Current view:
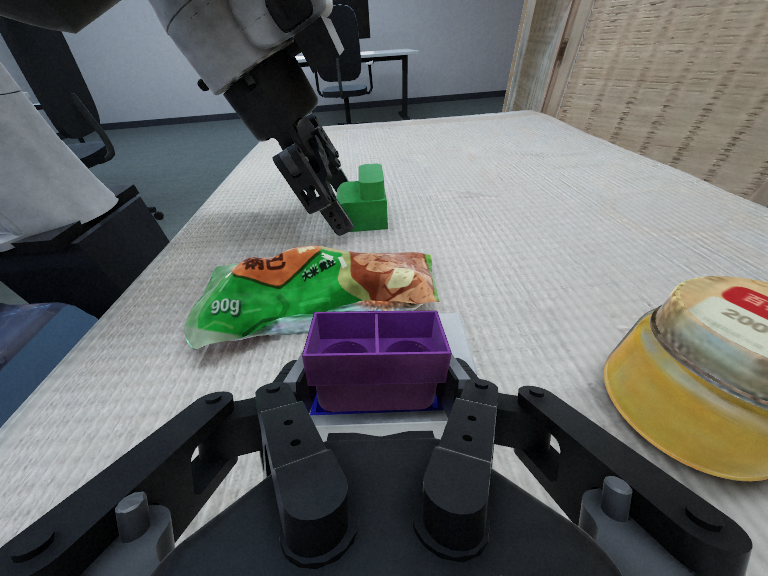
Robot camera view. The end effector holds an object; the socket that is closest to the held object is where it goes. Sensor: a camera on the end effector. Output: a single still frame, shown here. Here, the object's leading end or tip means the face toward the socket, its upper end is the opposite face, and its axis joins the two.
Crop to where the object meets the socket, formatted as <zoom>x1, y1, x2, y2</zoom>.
<zoom>240, 220, 490, 470</zoom>
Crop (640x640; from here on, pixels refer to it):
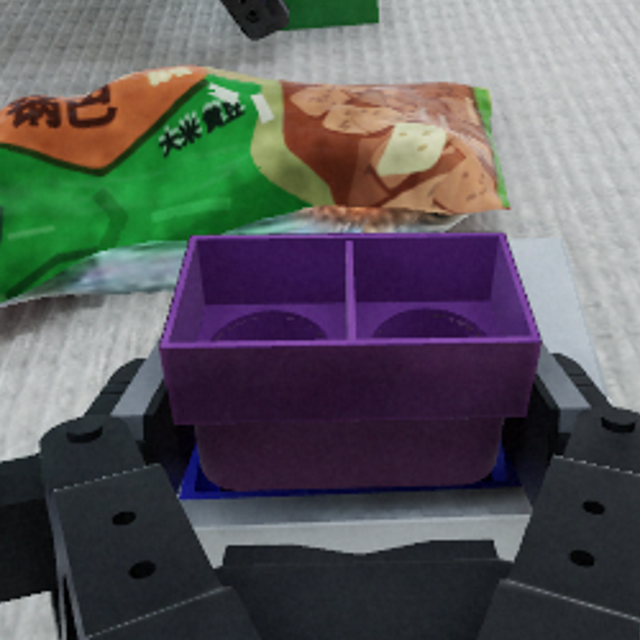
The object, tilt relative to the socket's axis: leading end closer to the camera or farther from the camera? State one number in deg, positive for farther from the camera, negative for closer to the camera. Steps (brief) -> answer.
Leading end at (349, 428)
30 mm back along its center line: (350, 321)
If it were straight, that would be at (338, 345)
The difference has a component of 23.9 px farther from the camera
At about 4.49 px/mm, that's 23.9 / 4.49 = 5.3 mm
Its upper end leans asin(5.3 / 30) = 10° that way, so its leading end points closer to the camera
Answer: -10
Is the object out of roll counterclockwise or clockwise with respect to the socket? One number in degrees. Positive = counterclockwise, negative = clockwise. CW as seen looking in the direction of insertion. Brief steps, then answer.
Across its leading end, its midline runs from (204, 432) to (491, 425)
Matched to the socket, that would run from (205, 428) to (492, 429)
So it's rolled about 2° counterclockwise
Answer: 2
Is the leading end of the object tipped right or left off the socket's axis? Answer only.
left
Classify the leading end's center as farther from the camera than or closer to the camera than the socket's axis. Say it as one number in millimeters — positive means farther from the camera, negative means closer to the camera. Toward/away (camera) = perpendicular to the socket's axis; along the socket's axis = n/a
-6.5
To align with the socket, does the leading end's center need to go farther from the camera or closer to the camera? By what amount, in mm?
6.5 mm farther
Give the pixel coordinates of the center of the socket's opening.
(350, 413)
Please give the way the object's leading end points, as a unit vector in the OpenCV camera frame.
[-0.02, 0.86, 0.52]
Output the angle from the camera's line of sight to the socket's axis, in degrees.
30
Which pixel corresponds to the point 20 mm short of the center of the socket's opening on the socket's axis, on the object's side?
(343, 361)
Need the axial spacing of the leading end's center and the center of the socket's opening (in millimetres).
5.3
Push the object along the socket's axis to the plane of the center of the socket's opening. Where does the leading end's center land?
(351, 441)
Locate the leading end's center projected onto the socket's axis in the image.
(348, 400)
